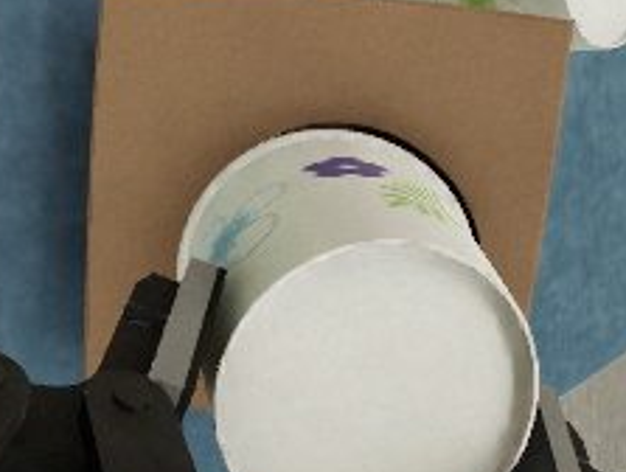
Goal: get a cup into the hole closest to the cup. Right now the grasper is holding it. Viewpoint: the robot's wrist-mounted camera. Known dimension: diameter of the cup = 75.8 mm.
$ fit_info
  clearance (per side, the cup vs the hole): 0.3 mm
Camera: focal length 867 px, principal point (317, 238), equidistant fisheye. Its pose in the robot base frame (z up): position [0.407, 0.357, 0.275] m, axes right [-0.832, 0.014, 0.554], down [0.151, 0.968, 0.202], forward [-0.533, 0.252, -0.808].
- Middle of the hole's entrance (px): (338, 262)
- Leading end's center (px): (327, 277)
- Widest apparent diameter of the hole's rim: 282 px
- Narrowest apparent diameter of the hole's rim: 264 px
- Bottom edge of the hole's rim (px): (337, 393)
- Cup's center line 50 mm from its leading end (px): (352, 337)
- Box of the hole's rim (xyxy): [202, 123, 480, 390]
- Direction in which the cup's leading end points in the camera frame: [-0.09, -0.19, 0.98]
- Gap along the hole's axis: 15.1 mm
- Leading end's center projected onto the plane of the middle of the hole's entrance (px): (337, 261)
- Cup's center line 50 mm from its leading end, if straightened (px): (281, 346)

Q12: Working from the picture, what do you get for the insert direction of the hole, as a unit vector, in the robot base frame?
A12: [-0.70, 0.02, -0.71]

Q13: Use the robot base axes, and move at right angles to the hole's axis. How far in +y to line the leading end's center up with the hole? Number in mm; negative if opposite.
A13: 0.2

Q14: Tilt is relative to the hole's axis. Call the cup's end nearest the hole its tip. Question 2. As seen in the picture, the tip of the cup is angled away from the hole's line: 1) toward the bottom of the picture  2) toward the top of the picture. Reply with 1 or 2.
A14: 1

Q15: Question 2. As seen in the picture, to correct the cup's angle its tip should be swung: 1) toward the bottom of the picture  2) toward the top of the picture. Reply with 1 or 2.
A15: 2

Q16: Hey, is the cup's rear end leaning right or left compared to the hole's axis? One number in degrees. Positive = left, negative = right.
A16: -16

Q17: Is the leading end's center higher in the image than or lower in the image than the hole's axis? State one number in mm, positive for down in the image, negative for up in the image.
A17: -0.2
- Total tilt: 16°
